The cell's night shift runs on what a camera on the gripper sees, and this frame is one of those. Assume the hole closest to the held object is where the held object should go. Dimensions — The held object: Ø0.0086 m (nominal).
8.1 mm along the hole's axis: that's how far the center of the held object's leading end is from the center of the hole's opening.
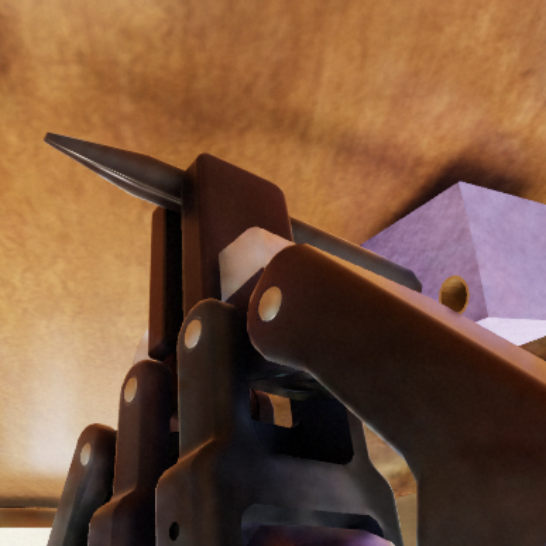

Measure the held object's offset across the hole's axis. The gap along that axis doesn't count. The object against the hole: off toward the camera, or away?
away
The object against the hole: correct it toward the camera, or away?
toward the camera
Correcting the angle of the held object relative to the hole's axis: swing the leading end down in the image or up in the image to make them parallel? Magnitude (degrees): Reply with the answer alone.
up, 12°
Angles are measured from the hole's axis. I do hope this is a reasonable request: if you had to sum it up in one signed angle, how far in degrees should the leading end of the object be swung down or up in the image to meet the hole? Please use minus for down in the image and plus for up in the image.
+12°
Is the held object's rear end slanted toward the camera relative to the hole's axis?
yes
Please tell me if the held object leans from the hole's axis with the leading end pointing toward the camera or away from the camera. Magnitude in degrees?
away, 3°
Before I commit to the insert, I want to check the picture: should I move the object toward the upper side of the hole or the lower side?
Move it toward the lower side in the picture.
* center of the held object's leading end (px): (415, 289)
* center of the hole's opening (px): (453, 296)
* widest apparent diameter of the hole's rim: 36 px
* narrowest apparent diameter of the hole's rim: 26 px
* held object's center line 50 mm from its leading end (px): (266, 226)
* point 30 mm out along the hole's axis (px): (368, 289)
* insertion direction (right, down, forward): [0.92, 0.13, 0.37]
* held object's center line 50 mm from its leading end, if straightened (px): (250, 272)
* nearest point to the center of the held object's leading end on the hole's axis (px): (432, 294)
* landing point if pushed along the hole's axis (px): (436, 291)
